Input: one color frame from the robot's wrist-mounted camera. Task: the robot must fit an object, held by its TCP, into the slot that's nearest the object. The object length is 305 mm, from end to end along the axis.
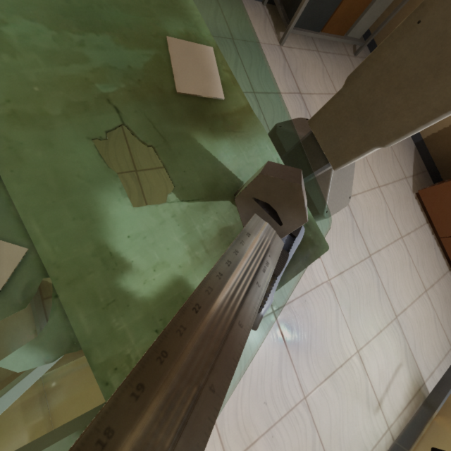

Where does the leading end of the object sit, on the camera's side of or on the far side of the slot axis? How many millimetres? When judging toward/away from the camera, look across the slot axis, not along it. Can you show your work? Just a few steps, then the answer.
Leading end at (270, 228), slot at (269, 210)
Gap along the axis ≈ 27.6 mm
Pushed straight in, it lands at (274, 212)
Its miss has a component of 0.8 px away from the camera
Scale that way ≈ 1.05 px/mm
Offset = 0.8 / 1.05 = 0.8 mm
Answer: Far side, 0.8 mm
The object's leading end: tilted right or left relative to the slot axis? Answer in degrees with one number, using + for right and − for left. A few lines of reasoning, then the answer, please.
Leading end at (270, 228)
50 mm back along its center line: (246, 271)
If it were straight, that would be at (258, 274)
The difference has a component of 12.0 px left
At about 1.89 px/mm, that's 12.0 / 1.89 = 6.3 mm
Its back end leans asin(6.3 / 50) = 7° that way, so its leading end points right
Answer: 7
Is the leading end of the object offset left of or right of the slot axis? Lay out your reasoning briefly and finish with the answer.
Leading end at (270, 228), slot at (269, 210)
Gap along the axis ≈ 27.6 mm
Pushed straight in, it lands at (274, 212)
Its miss has a component of 5.6 px right
Scale that way ≈ 1.18 px/mm
Offset = 5.6 / 1.18 = 4.7 mm
Answer: Right
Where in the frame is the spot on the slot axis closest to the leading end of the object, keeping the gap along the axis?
(264, 225)
